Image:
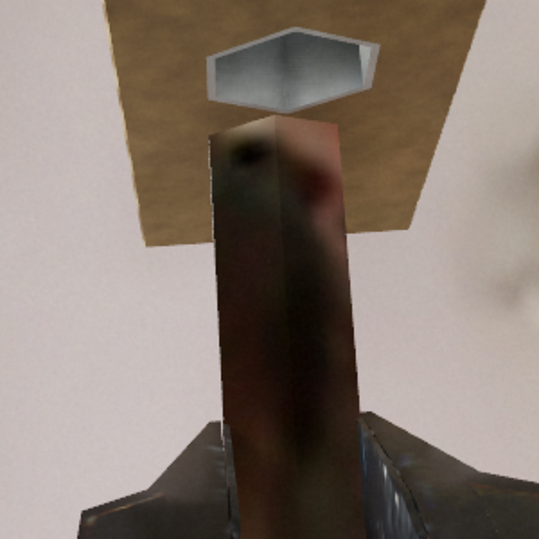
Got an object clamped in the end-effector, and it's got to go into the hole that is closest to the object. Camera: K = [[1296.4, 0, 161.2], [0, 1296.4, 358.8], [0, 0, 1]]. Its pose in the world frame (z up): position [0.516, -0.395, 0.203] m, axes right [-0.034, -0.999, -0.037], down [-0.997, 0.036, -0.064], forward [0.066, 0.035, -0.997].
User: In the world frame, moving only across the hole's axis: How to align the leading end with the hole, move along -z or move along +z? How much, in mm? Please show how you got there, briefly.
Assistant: Move right ≈ 2.7 mm, along [0.05, -1.00, 0.08]
Move farther from the camera ≈ -0.2 mm, along [-0.23, -0.09, -0.97]
z: 2.7 × 0.08 + -0.2 × -0.97 = 0.4 mm
Answer: 0.4 mm +z

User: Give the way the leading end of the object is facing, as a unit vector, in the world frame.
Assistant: [0.98, 0.05, -0.20]

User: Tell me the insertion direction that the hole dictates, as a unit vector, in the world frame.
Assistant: [0.97, 0.03, -0.23]

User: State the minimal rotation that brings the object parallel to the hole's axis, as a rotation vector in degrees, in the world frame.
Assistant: [0, 2, -1]

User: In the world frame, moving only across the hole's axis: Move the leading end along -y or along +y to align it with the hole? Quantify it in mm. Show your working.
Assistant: Move right ≈ 2.7 mm, along [0.05, -1.00, 0.08]
Move farther from the camera ≈ -0.2 mm, along [-0.23, -0.09, -0.97]
y: 2.7 × -1.0 + -0.2 × -0.09 = -2.7 mm
Answer: 2.7 mm -y

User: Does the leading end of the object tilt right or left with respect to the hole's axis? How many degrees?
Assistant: 1 deg left

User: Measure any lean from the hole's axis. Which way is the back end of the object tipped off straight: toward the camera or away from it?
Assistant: The back end is tipped away from the camera.

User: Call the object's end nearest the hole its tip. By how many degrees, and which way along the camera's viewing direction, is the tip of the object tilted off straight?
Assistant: 2° toward the camera

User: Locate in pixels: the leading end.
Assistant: [271, 144]

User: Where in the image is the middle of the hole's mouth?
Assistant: [291, 73]

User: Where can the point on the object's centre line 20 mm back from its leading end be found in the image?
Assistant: [290, 323]

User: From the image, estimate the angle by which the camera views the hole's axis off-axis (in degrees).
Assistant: 61

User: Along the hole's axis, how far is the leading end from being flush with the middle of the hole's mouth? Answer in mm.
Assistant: 8.0 mm

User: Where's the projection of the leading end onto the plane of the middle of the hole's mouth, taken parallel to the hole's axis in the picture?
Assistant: [266, 76]

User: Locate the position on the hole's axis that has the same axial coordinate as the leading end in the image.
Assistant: [297, 140]

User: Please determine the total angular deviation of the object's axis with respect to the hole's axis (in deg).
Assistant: 2
